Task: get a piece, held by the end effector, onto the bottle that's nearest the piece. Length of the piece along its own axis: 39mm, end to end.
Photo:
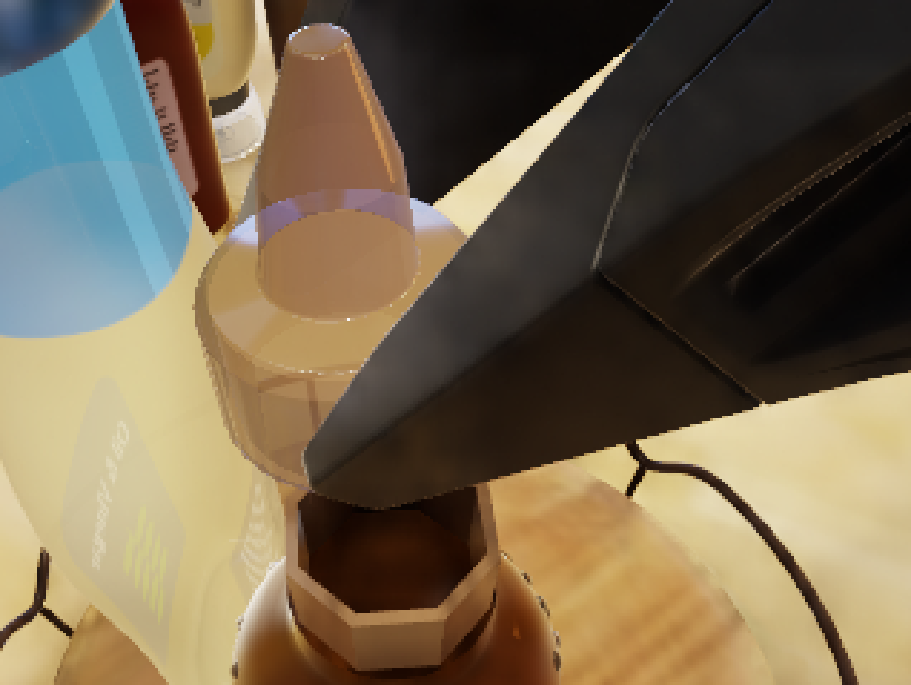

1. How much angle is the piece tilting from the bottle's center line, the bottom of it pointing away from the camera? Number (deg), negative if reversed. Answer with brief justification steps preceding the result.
Bottom at (348, 390)
30 mm back along its center line: (327, 149)
If it were straight, that would be at (326, 151)
The difference has a component of 1.1 px away from the camera
At about 7.07 px/mm, that's 1.1 / 7.07 = 0.2 mm
Its upper end leans asin(0.2 / 30) = 0° that way
=> 0
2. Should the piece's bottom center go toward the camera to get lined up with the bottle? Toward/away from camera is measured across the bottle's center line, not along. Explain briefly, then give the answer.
Bottom at (348, 390), bottle at (389, 527)
Gap along the axis ≈ 3.9 mm
Pushed straight on, it lands at (350, 411)
Its miss has a component of 117.5 px away from the camera
Scale that way ≈ 6.95 px/mm
Offset = 117.5 / 6.95 = 16.9 mm
=> Yes
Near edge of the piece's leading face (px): (354, 497)
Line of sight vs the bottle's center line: 31°
